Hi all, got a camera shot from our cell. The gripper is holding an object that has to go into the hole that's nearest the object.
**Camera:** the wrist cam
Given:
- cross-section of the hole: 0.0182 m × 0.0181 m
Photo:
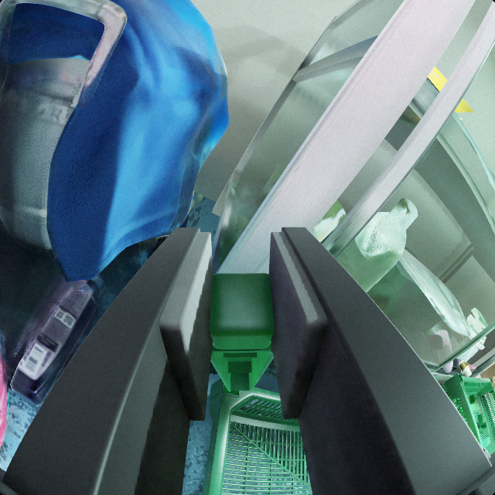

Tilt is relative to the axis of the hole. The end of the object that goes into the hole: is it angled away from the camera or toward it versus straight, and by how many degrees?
Away from the camera, 30°

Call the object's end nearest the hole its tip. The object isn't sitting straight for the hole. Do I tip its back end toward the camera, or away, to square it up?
Away

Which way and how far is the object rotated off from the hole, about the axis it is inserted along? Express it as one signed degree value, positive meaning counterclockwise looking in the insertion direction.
+11°

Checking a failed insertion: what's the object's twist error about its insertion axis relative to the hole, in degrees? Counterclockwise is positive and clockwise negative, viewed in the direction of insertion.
11°
